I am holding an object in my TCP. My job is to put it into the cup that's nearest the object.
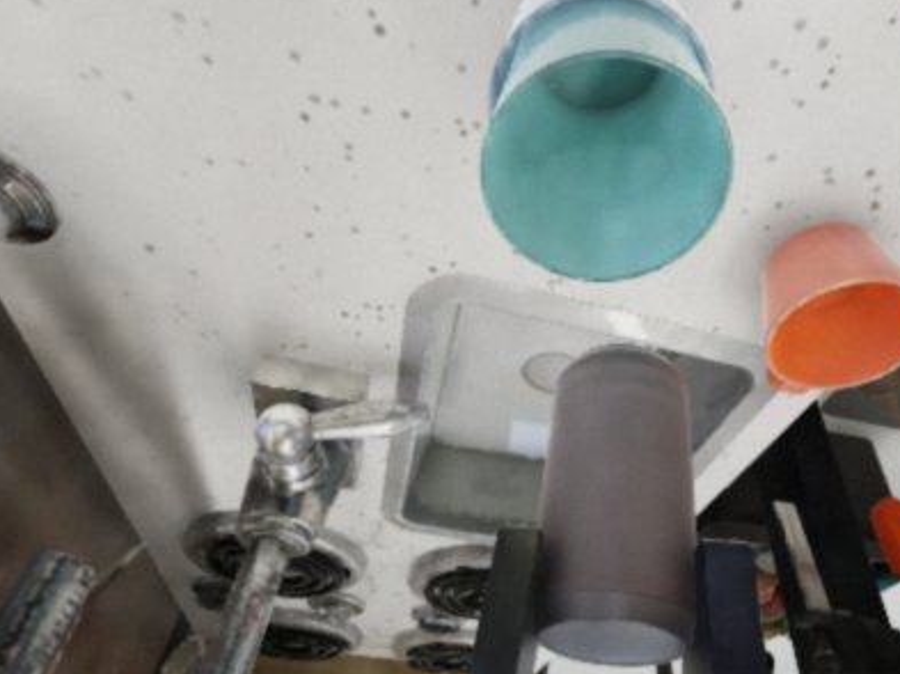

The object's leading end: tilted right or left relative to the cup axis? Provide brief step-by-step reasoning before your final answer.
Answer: Leading end at (621, 381)
50 mm back along its center line: (612, 620)
If it were straight, that would be at (632, 621)
The difference has a component of 19.6 px left
At about 6.27 px/mm, that's 19.6 / 6.27 = 3.1 mm
Its tail end leans asin(3.1 / 50) = 4° that way, so its leading end points right
Answer: right
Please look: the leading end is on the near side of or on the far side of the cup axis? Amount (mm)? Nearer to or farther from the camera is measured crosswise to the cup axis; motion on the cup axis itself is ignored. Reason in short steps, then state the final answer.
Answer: Leading end at (621, 381), cup at (605, 183)
Gap along the axis ≈ 20.6 mm
Pushed straight in, it lands at (618, 314)
Its miss has a component of 130.0 px to the far side
Scale that way ≈ 3.78 px/mm
Offset = 130.0 / 3.78 = 34.4 mm
Answer: far side, 34.4 mm
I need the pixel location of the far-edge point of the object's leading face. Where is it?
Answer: (622, 417)
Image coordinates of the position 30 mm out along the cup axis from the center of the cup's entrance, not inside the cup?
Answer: (608, 288)
